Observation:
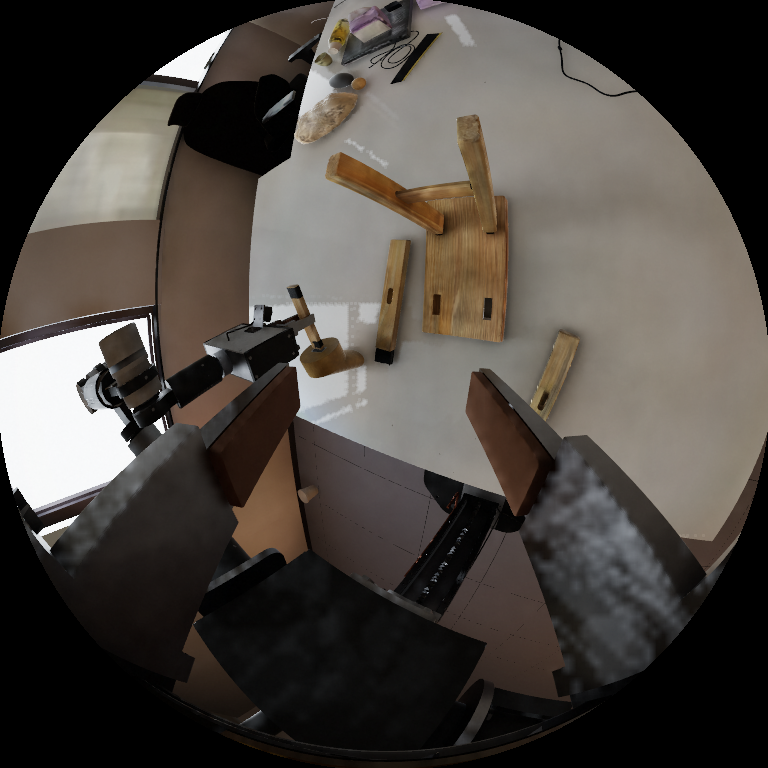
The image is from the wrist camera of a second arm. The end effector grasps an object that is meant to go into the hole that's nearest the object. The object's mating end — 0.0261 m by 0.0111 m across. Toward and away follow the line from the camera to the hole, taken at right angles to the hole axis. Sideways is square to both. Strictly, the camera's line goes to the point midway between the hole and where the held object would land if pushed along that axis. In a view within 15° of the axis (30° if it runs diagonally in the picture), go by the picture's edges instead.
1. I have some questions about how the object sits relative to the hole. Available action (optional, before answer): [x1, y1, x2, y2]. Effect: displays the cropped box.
[270, 280, 370, 380]
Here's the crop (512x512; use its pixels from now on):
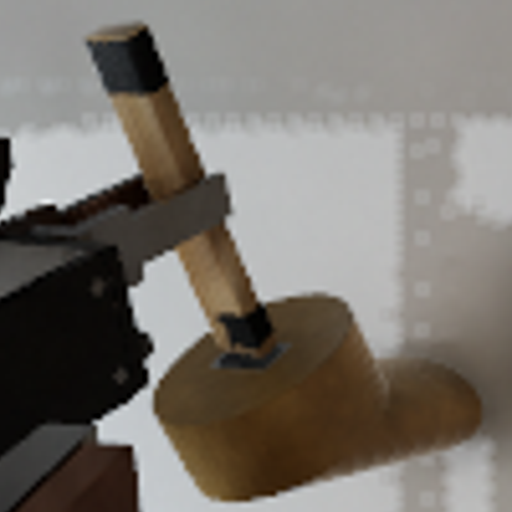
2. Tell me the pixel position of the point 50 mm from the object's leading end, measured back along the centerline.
[201, 239]
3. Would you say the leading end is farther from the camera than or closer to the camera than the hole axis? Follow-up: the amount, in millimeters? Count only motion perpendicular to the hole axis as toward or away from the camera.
Can't tell exactly from this view: somewhere between 7.0 mm closer and 13.0 mm farther. A closer look or another angle would help.
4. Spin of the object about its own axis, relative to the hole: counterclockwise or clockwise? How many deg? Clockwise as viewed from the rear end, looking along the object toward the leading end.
Hard to tell from this view: probably between 7° clockwise and 28° counterclockwise. I'd look again from closer, or from another side.
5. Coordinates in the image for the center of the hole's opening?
[249, 356]
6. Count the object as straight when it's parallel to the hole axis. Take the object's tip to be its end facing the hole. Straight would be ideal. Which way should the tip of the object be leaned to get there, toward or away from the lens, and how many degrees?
Toward the lens, 8°
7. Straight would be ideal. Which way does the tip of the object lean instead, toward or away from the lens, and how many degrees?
Away from the lens, 8°
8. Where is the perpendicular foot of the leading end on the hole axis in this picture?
[246, 349]
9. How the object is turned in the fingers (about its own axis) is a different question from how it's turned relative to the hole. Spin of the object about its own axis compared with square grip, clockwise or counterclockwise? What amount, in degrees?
Hard to tell from this view: somewhere between 12° clockwise and 23° counterclockwise. I'd look again from closer, or from another side.
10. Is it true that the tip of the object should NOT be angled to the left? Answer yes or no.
yes
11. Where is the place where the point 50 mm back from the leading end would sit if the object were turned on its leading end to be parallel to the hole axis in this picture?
[191, 237]
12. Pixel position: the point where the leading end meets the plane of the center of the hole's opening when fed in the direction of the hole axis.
[251, 353]
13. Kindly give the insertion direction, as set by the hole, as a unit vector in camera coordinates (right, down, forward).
[0.31, 0.74, 0.60]
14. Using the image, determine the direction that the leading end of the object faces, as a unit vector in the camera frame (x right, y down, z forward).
[0.20, 0.70, 0.69]
